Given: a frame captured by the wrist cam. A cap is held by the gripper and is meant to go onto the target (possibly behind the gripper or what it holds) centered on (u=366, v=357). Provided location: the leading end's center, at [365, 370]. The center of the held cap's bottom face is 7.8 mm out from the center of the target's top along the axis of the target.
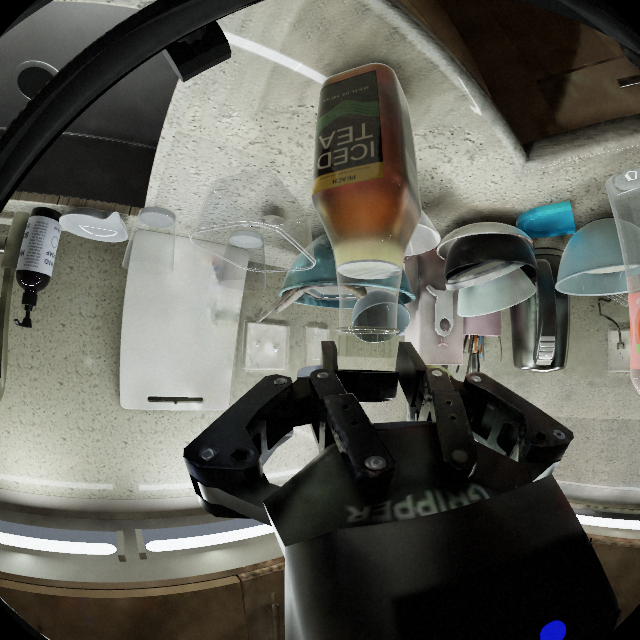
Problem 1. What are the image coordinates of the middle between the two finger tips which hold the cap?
[364, 356]
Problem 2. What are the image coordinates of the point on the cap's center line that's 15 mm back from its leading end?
[363, 396]
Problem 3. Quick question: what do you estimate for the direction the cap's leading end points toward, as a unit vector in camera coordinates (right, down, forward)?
[0.05, -0.99, 0.13]
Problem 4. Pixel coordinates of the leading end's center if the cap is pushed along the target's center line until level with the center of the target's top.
[365, 357]
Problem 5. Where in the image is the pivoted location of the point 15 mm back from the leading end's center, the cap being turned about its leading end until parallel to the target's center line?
[363, 396]
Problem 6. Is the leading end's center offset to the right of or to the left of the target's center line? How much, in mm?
0 mm
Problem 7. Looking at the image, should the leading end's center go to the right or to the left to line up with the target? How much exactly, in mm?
0 mm
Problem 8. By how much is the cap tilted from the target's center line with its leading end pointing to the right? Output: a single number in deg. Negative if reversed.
0
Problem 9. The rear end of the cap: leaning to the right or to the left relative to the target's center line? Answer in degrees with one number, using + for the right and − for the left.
0
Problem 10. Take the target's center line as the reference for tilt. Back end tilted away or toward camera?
toward
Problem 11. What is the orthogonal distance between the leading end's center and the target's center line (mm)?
2 mm
